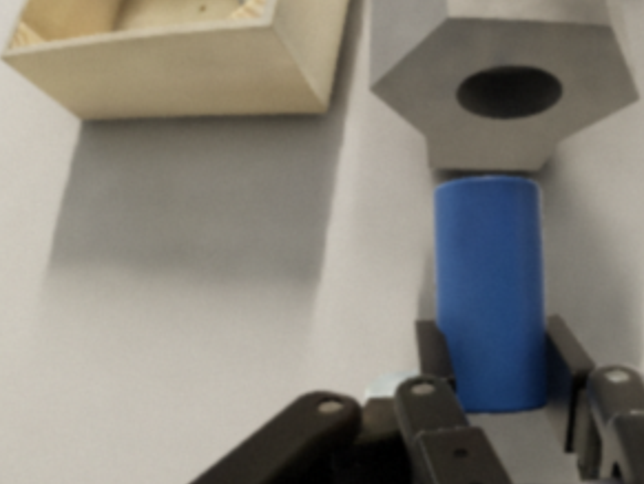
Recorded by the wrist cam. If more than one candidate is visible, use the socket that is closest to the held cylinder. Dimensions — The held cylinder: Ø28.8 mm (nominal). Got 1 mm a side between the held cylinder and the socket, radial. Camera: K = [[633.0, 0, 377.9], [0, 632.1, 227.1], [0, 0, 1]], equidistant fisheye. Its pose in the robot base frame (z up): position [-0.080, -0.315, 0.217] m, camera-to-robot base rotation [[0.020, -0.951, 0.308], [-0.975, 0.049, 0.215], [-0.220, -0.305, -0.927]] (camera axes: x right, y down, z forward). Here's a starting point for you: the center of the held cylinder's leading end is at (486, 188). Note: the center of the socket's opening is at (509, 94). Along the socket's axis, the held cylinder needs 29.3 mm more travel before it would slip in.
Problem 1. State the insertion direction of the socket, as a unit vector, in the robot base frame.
[1.00, 0.00, 0.00]
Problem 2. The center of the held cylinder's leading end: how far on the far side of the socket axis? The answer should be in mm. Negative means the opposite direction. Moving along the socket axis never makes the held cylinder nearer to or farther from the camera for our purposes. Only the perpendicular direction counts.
-1.9
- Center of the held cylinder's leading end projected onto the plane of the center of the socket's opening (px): (481, 92)
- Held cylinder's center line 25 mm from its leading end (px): (490, 282)
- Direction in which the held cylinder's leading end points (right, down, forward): [-0.01, -0.99, 0.16]
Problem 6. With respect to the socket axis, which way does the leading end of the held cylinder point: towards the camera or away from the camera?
Towards
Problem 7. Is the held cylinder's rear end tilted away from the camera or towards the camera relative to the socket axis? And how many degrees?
8.8 degrees away
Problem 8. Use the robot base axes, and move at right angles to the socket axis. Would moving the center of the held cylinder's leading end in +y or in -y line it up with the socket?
-y
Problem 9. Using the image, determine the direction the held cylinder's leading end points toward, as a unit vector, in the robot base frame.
[0.99, 0.00, 0.15]
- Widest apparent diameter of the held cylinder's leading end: 108 px
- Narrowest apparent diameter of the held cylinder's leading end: 24 px
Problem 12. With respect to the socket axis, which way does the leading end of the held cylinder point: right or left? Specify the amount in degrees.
0.0 degrees
